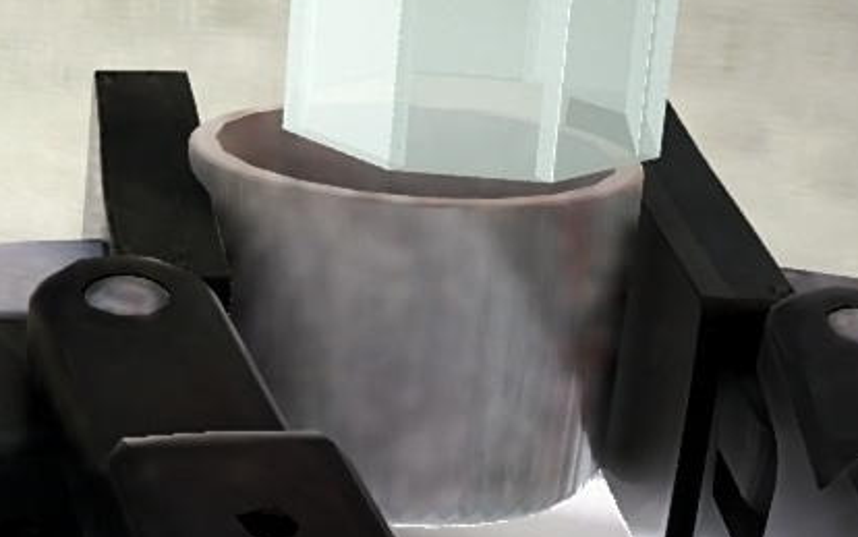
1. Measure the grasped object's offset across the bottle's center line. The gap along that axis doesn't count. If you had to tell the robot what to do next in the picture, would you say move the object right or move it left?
I'd say move it right.

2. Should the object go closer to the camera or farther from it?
Closer

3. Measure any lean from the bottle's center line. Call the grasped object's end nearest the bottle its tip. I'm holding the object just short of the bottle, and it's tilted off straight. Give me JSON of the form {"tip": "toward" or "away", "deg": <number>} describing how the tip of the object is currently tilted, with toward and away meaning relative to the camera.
{"tip": "away", "deg": 4}

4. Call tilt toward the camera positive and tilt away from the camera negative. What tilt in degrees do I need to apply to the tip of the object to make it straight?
+4°

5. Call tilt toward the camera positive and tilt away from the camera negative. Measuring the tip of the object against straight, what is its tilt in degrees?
-4°
